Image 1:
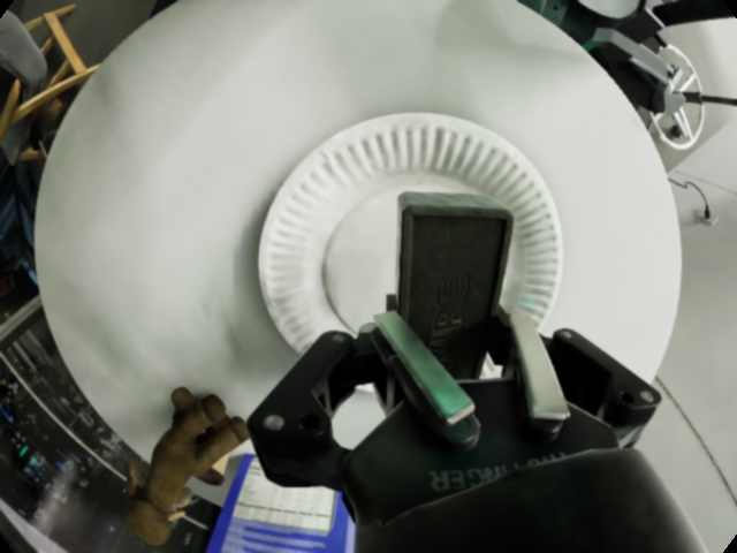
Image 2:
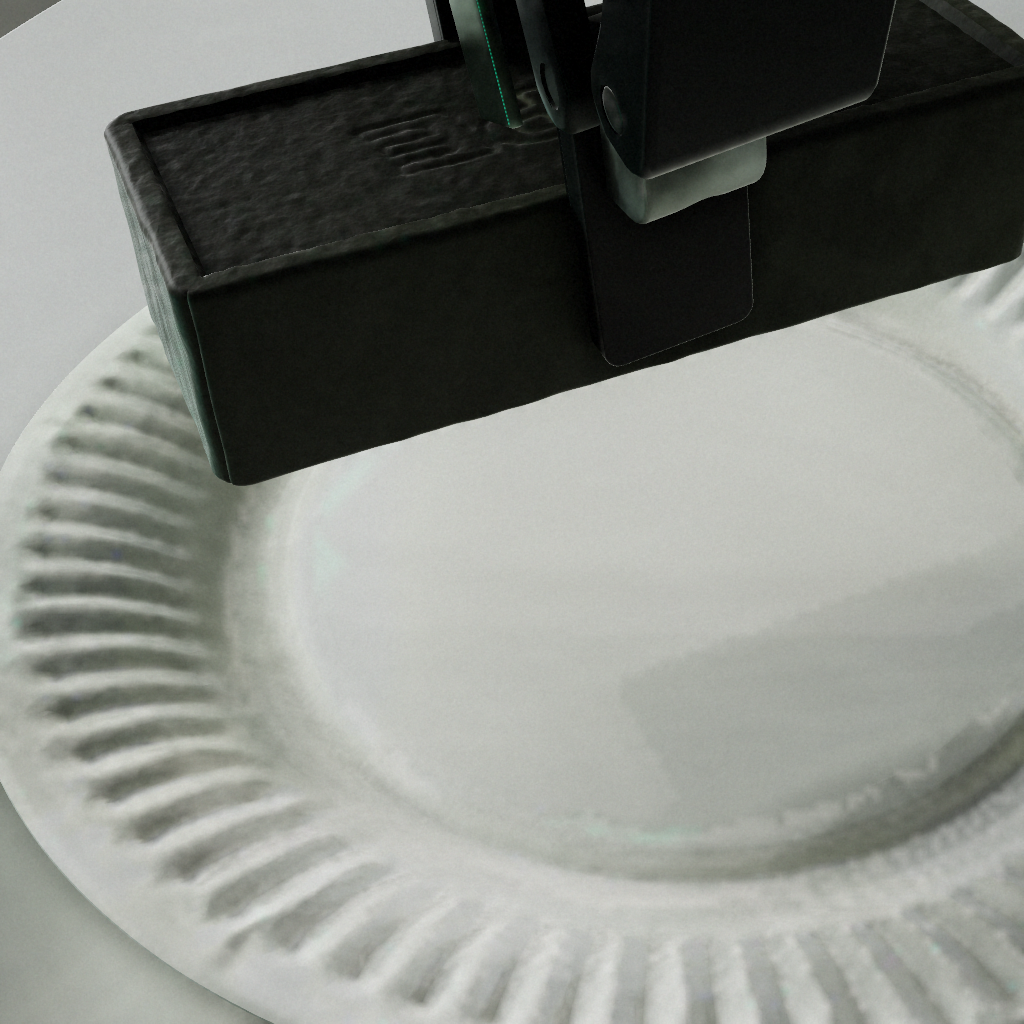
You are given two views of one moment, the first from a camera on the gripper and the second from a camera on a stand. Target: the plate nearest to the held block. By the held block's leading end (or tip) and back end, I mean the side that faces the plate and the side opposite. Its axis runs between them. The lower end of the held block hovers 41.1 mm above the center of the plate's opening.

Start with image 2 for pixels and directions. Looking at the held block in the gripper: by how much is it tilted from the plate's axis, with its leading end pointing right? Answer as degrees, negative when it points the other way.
0.0
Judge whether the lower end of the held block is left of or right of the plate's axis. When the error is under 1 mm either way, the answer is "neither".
left
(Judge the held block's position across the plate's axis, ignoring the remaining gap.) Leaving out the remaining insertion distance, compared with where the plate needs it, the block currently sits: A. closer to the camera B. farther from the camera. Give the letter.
A
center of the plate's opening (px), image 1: (424, 284)
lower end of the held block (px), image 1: (436, 301)
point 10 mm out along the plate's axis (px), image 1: (426, 291)
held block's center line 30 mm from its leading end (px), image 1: (446, 333)
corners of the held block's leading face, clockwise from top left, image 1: (396, 190), (492, 194), (461, 378), (390, 379)
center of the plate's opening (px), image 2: (649, 467)
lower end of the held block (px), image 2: (585, 279)
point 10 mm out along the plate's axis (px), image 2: (649, 422)
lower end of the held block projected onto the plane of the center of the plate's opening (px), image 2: (588, 480)
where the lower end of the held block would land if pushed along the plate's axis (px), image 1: (427, 270)
